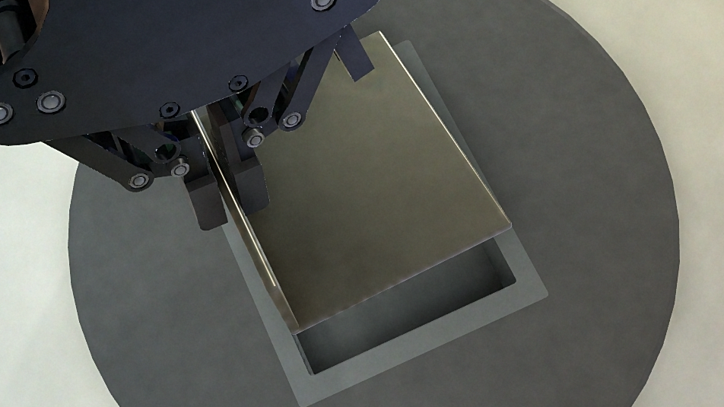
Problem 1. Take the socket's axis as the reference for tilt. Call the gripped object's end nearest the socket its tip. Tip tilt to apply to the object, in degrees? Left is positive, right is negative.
+3°

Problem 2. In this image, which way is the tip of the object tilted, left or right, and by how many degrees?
Right, 3 degrees

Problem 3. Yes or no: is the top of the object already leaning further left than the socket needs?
yes

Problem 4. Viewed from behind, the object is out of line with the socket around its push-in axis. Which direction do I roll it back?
Clockwise

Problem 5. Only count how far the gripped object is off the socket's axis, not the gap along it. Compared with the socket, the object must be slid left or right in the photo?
Right

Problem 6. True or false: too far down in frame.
False

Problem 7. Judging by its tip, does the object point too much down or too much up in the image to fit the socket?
down

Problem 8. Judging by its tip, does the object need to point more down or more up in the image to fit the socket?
up
